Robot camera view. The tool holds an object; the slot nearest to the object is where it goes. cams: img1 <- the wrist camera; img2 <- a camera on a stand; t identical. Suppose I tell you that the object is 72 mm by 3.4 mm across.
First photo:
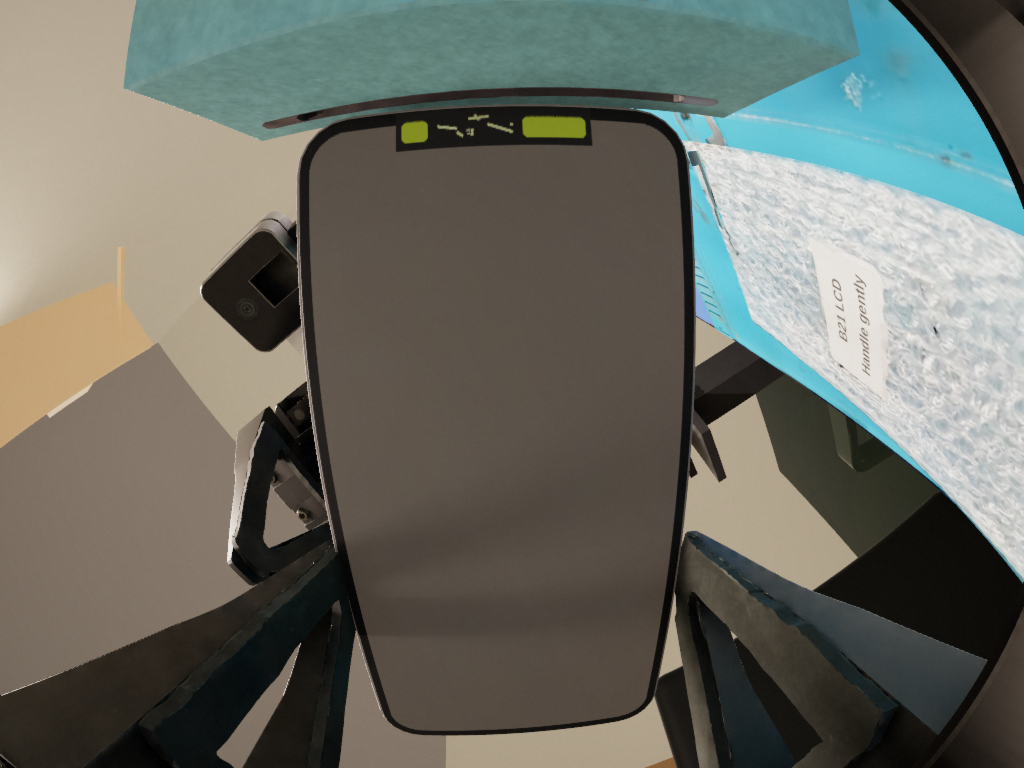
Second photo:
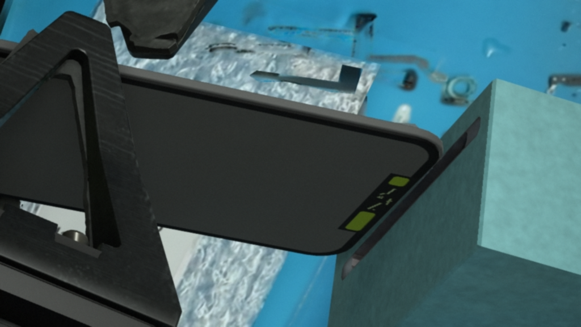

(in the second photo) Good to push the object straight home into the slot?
No. Tilt the object's back end 5° up in the image and 4° away from the camera, pivoting on its leading end. Then guide it straight in.
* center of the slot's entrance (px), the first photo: [490, 93]
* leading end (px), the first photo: [492, 105]
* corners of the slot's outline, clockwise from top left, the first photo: [293, 116], [687, 96], [679, 102], [302, 121]
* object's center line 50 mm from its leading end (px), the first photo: [503, 381]
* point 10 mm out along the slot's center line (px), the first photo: [493, 144]
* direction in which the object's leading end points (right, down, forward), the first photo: [-0.04, -0.98, -0.19]
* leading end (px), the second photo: [396, 201]
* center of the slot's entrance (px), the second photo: [406, 203]
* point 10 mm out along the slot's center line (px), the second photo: [368, 192]
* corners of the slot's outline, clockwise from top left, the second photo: [467, 129], [466, 145], [350, 270], [352, 255]
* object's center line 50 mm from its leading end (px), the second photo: [201, 162]
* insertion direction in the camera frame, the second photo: [0.93, 0.27, 0.24]
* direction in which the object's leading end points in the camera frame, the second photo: [0.94, 0.19, 0.30]
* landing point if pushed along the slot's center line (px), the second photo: [405, 204]
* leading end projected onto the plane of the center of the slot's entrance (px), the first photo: [491, 92]

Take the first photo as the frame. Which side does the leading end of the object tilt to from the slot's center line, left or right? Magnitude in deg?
right, 1°
